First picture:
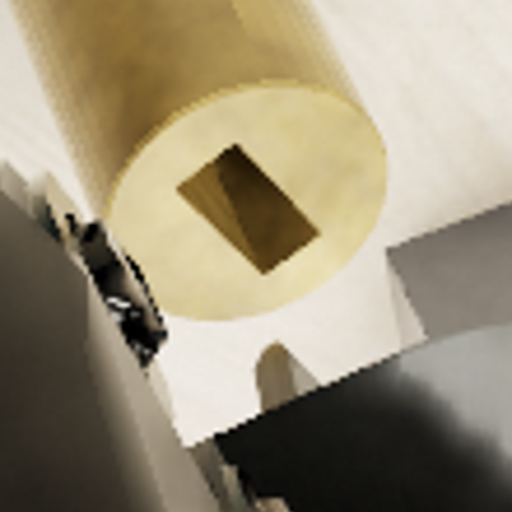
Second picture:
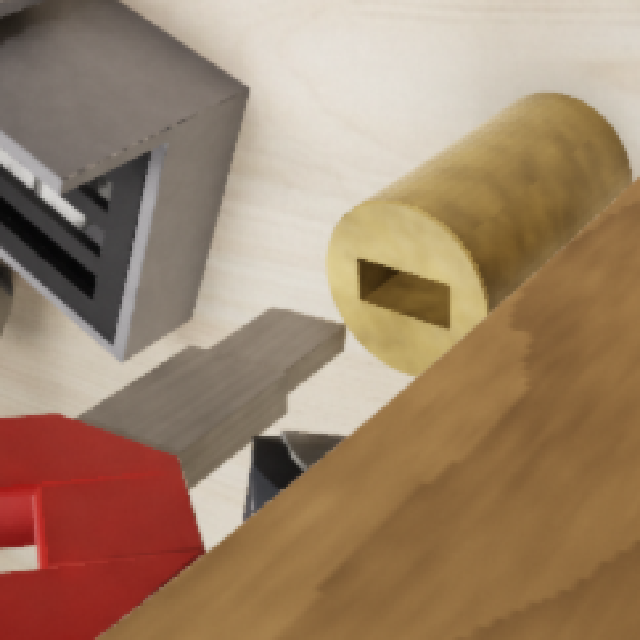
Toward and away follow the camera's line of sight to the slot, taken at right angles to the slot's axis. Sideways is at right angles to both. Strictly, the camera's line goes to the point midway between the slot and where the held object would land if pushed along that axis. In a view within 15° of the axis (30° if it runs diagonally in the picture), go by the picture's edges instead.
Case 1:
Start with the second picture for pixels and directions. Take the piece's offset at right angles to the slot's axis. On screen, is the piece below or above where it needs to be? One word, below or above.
above
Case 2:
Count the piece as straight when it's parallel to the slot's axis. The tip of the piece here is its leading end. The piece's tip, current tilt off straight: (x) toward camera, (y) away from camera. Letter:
y
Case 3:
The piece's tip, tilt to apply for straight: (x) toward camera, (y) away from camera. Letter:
x
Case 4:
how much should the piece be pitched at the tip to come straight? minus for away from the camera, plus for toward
+10°
